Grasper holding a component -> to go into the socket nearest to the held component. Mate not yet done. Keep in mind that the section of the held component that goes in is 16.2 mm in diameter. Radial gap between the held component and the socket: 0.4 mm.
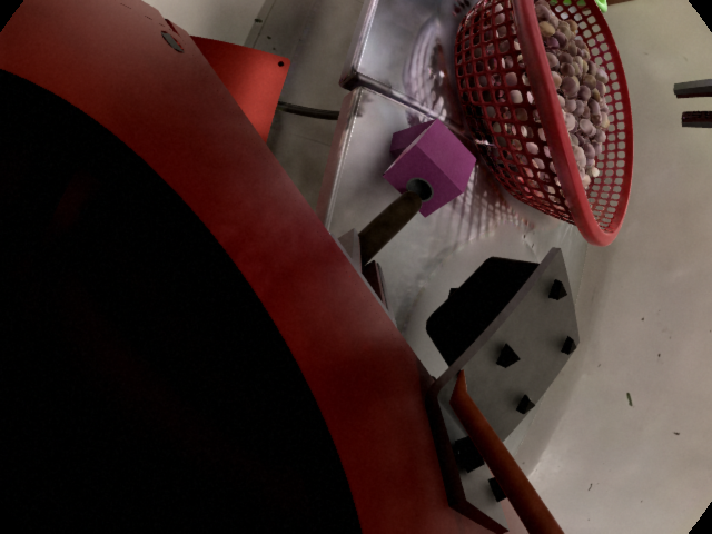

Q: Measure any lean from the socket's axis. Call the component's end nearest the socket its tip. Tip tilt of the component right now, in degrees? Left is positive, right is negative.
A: -10°

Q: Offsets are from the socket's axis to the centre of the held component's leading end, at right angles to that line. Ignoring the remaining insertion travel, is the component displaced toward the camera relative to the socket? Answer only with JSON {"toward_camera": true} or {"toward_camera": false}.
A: {"toward_camera": false}

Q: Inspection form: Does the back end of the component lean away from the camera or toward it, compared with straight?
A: The back end leans 3° away from the camera.
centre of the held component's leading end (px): (413, 199)
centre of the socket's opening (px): (419, 190)
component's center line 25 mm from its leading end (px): (393, 219)
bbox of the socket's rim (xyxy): [408, 179, 431, 200]
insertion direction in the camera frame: [0.47, -0.69, 0.54]
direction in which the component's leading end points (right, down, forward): [0.62, -0.62, 0.48]
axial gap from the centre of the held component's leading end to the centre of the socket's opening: 9.8 mm
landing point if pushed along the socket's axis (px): (418, 192)
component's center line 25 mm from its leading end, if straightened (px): (399, 221)
